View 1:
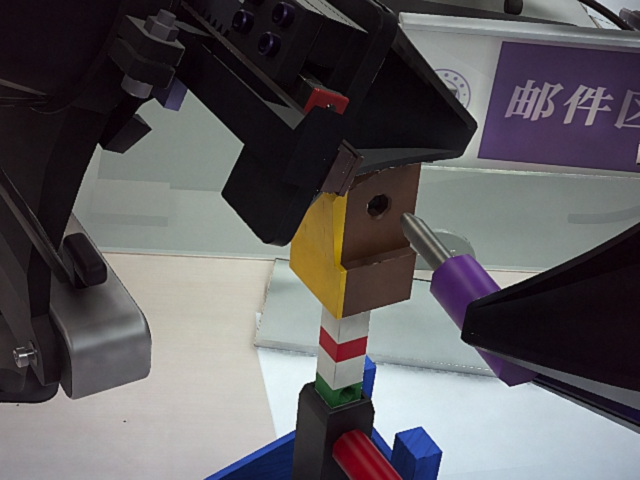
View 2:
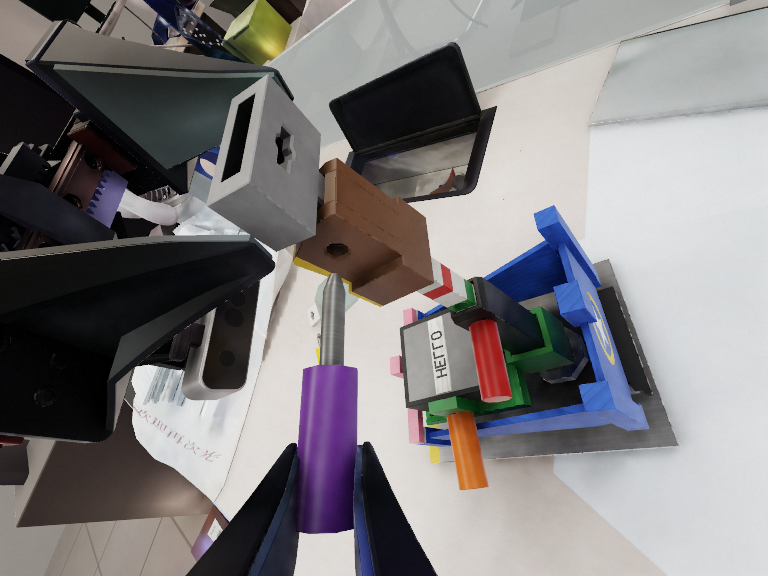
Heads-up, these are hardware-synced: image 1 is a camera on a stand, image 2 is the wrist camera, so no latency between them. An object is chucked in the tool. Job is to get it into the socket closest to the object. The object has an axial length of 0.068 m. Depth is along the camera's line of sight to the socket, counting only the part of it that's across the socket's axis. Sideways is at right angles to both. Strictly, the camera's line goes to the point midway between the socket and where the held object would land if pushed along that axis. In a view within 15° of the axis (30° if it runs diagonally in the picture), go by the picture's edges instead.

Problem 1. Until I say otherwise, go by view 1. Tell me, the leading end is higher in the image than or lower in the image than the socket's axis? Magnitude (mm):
Higher, 3.0 mm
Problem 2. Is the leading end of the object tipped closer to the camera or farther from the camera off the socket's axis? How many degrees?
Farther, 1°
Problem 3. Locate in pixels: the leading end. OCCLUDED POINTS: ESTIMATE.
[404, 217]
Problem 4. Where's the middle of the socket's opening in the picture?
[379, 206]
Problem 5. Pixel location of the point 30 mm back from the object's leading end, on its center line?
[453, 276]
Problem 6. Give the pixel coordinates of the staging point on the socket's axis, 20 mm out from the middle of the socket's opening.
[414, 240]
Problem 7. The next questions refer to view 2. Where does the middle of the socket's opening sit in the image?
[337, 251]
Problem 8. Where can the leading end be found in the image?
[334, 274]
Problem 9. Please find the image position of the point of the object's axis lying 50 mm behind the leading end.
[328, 446]
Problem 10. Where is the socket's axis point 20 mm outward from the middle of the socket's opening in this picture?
[336, 303]
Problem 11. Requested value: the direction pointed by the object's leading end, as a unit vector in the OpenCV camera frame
[-0.02, -0.92, 0.40]
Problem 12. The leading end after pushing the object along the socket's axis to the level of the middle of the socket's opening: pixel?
[335, 245]
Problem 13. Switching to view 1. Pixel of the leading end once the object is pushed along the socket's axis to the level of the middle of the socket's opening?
[385, 198]
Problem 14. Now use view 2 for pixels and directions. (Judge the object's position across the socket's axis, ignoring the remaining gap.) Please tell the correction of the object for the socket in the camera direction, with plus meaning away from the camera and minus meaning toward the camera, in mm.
+3.0 mm
